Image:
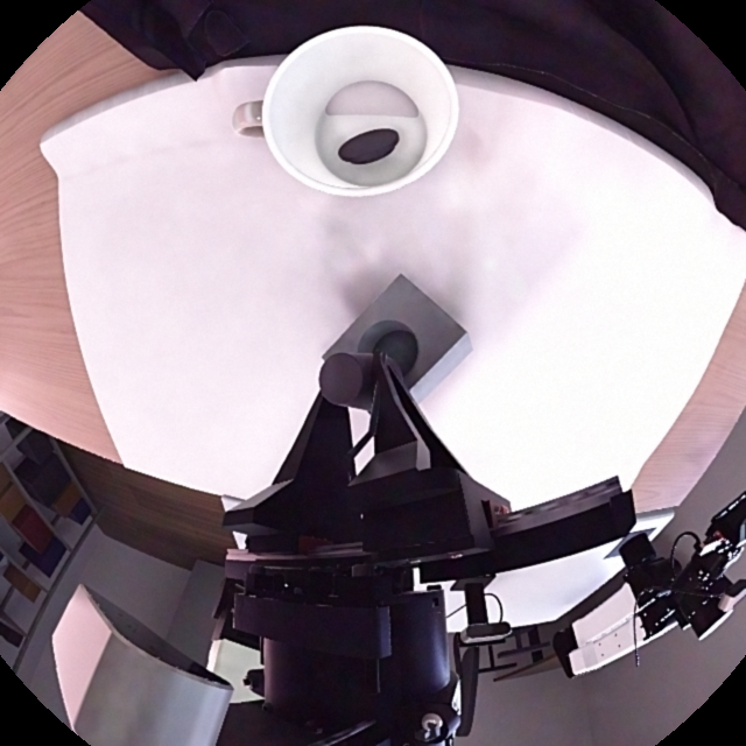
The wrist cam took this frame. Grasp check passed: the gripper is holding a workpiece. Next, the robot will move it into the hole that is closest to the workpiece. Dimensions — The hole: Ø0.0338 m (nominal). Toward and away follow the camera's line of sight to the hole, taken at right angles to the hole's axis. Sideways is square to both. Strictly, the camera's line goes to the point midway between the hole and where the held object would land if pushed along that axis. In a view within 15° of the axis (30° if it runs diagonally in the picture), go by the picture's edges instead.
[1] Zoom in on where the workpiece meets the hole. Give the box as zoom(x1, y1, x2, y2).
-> zoom(240, 210, 480, 450)
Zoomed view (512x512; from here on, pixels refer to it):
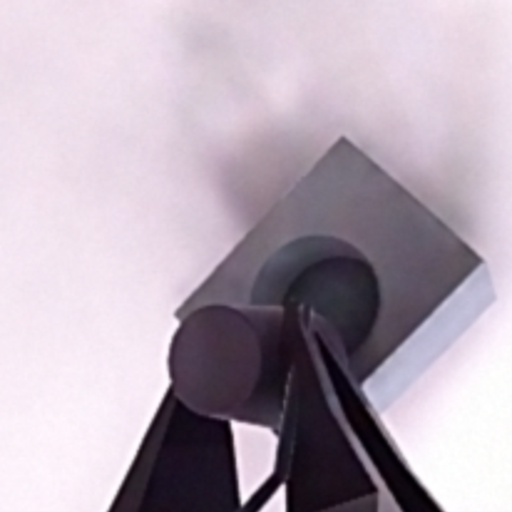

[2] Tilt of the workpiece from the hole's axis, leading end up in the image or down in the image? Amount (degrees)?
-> up, 5°

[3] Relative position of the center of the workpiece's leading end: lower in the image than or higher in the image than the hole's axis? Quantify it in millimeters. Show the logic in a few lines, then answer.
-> Leading end at (289, 369), hole at (312, 300)
Gap along the axis ≈ 5.7 mm
Pushed straight in, it lands at (297, 371)
Its miss has a component of 70.6 px down in the image
Scale that way ≈ 4.09 px/mm
Offset = 70.6 / 4.09 = 17.3 mm
So: lower, 17.3 mm

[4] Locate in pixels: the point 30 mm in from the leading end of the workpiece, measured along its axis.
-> (224, 361)

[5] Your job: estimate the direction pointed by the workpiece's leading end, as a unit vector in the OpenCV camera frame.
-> [0.44, 0.08, 0.90]

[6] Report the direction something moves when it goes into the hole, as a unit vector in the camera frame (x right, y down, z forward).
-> [0.36, 0.14, 0.92]

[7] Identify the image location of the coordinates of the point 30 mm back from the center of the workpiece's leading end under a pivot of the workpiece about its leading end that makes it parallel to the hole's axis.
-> (236, 352)

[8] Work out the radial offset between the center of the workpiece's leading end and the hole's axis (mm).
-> 17.8 mm
